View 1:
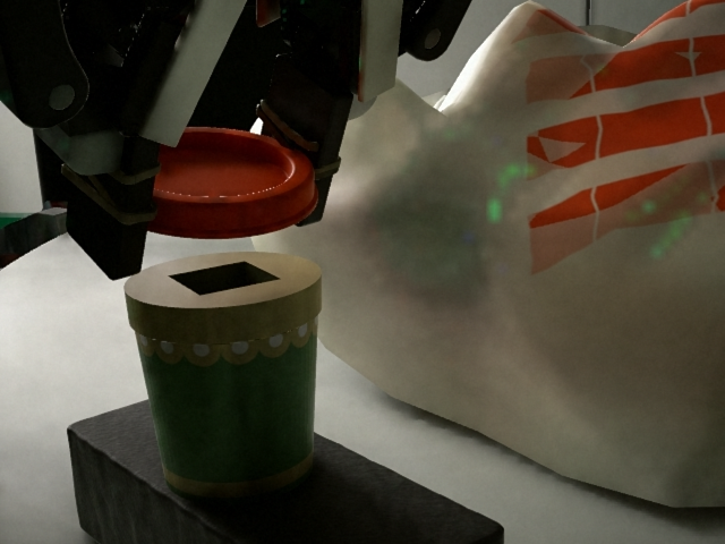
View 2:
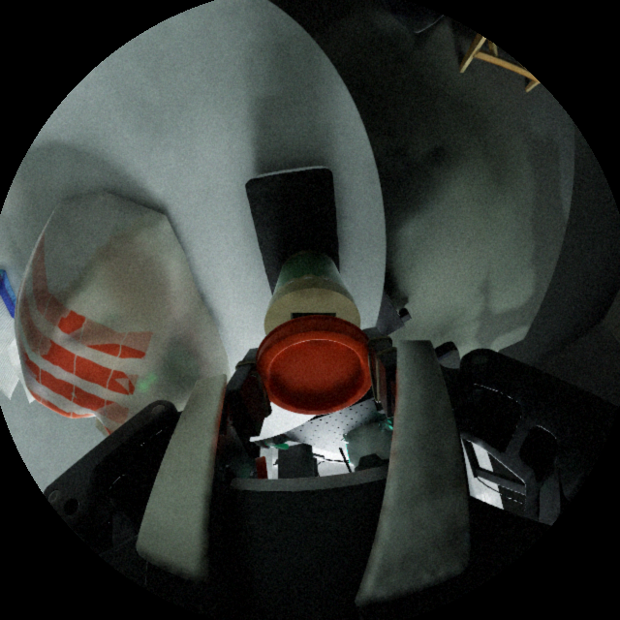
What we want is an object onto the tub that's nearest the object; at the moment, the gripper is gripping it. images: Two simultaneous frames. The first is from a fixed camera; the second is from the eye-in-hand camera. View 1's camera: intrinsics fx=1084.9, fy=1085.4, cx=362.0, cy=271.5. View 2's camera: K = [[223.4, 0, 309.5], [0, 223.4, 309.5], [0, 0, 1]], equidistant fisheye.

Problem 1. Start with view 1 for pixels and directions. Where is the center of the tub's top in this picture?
[223, 276]
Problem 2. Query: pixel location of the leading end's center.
[207, 192]
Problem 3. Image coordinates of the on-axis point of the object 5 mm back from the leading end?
[208, 172]
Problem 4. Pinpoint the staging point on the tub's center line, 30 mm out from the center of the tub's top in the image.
[212, 151]
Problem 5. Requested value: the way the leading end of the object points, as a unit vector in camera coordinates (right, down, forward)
[-0.08, 0.89, 0.45]
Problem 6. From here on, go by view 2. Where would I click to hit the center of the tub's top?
[312, 329]
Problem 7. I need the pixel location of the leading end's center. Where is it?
[315, 367]
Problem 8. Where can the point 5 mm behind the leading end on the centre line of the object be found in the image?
[316, 375]
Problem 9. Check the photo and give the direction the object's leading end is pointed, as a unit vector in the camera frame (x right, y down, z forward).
[-0.03, -0.45, 0.89]
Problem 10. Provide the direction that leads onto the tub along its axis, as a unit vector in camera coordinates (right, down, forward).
[-0.05, -0.63, 0.77]
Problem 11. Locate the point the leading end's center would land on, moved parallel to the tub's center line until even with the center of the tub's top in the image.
[313, 335]
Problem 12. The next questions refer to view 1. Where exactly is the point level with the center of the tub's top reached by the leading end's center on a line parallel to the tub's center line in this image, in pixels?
[215, 272]
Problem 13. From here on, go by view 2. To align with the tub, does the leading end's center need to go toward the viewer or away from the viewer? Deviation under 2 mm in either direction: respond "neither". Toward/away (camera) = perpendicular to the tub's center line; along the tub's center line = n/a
toward
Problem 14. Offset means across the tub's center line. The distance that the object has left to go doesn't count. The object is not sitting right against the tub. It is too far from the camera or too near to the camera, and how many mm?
Too far from the camera, by 4.2 mm.
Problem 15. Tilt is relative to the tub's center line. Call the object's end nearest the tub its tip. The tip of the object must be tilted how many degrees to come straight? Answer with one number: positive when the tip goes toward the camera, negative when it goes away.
+13°
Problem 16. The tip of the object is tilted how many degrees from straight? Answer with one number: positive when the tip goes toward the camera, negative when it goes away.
-13°
